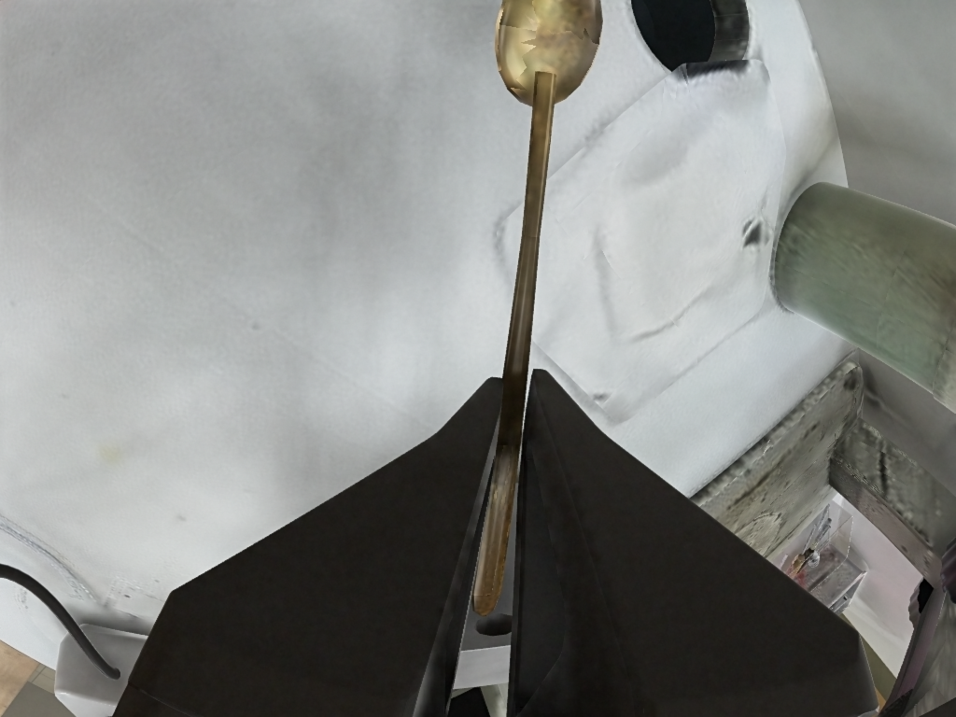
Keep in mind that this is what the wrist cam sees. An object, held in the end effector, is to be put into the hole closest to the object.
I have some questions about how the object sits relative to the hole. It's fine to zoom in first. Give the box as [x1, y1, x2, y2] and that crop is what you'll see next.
[400, 520, 550, 670]
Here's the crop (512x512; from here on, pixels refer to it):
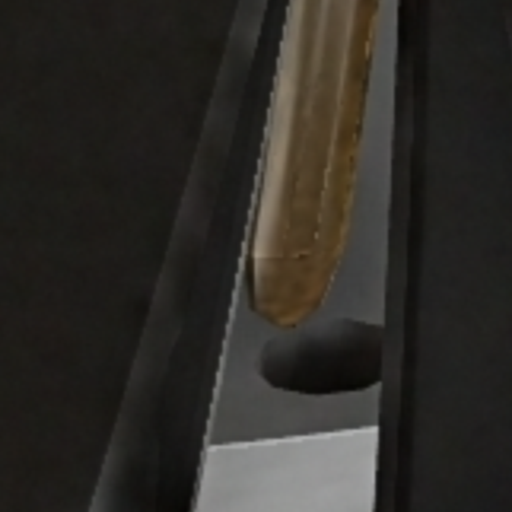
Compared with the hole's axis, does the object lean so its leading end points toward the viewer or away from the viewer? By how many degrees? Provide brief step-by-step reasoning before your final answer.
If it were straight, the object would be seen about 30° from end-on
It's seen about 38° from end-on
Its tail end leans 38 - 30 = 8° away from the viewer, so its leading end points toward the viewer
So: toward, 8°
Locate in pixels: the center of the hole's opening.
(331, 356)
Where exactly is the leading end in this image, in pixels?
(284, 320)
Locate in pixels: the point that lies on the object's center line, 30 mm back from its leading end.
(322, 62)
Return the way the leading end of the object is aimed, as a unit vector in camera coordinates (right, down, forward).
[-0.08, 0.93, 0.35]
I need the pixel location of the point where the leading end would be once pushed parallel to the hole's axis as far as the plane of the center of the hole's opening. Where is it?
(278, 349)
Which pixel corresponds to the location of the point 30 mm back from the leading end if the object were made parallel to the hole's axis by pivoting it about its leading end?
(322, 104)
